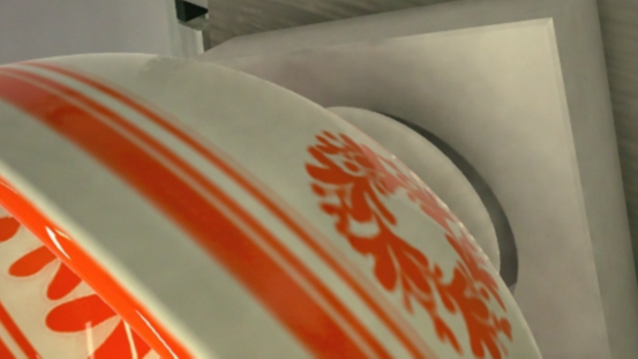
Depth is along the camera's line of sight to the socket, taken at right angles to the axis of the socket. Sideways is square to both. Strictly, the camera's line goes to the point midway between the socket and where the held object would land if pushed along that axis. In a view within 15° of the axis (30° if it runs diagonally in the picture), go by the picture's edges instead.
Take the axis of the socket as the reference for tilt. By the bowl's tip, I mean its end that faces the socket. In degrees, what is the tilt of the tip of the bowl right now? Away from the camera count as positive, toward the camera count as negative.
-6°
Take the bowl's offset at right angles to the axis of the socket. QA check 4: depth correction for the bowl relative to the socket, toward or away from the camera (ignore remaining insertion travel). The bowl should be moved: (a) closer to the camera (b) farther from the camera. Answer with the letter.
b
